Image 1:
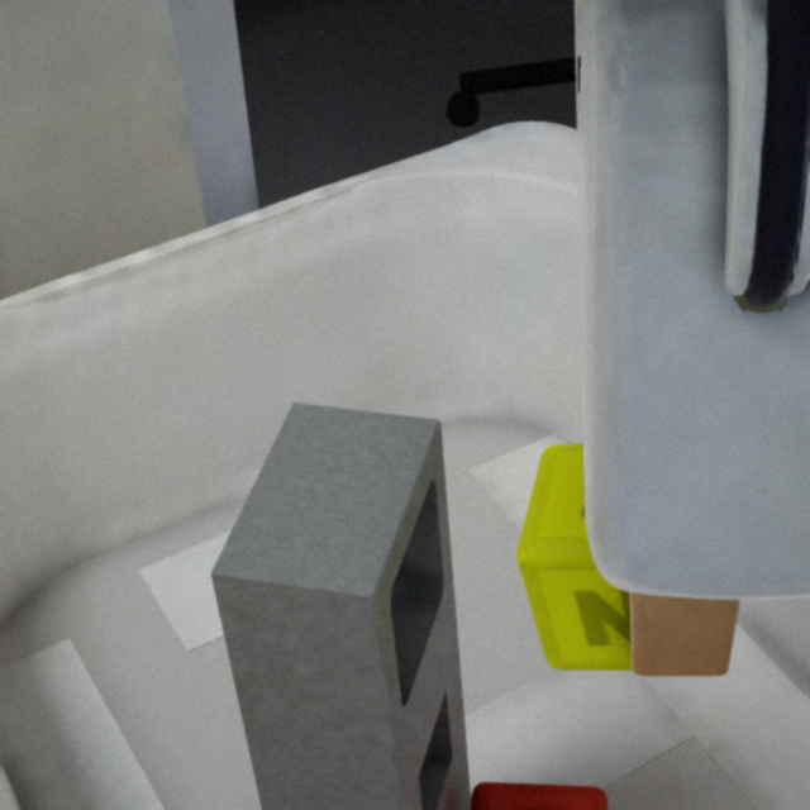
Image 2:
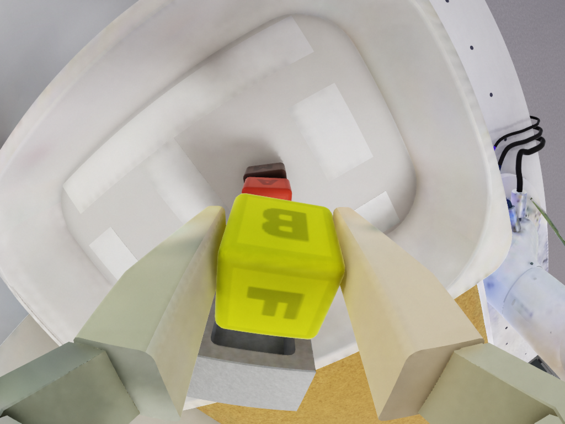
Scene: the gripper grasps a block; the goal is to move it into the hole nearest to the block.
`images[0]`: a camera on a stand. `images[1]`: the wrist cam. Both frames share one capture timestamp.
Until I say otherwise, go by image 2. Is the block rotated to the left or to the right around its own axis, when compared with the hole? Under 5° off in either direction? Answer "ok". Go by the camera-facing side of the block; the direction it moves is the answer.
ok

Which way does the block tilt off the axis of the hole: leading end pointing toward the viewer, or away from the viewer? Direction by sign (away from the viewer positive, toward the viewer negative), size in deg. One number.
+11

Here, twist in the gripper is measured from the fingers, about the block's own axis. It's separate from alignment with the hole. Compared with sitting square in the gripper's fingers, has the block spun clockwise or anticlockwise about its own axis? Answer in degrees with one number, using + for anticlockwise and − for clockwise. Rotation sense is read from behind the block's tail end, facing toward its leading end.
-1

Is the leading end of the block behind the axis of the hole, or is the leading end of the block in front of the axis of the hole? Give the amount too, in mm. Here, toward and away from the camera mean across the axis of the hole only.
17 mm in front

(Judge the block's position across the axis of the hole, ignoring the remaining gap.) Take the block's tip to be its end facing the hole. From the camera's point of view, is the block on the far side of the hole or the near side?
The near side

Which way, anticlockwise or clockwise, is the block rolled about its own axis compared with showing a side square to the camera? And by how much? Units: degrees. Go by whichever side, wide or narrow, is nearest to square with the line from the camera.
7° anticlockwise

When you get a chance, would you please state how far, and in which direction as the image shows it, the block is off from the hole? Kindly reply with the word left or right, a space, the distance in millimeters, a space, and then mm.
right 3 mm
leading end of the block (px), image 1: [542, 556]
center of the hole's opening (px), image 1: [418, 592]
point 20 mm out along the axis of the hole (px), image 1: [510, 605]
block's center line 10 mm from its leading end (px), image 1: [591, 555]
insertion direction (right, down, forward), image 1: [-0.96, -0.11, 0.24]
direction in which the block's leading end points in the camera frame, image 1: [-0.94, 0.05, 0.33]
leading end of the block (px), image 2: [267, 300]
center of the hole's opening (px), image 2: [254, 322]
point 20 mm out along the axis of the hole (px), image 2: [262, 288]
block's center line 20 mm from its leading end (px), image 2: [277, 260]
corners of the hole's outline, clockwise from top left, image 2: [221, 292], [291, 303], [296, 356], [209, 343]
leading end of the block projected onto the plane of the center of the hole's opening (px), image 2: [255, 349]
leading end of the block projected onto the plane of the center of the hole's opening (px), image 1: [411, 538]

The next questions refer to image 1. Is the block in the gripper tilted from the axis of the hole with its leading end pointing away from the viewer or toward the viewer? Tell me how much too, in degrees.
7° away

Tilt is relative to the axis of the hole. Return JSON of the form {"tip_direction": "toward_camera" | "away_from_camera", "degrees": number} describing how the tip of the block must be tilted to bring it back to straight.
{"tip_direction": "toward_camera", "degrees": 7}
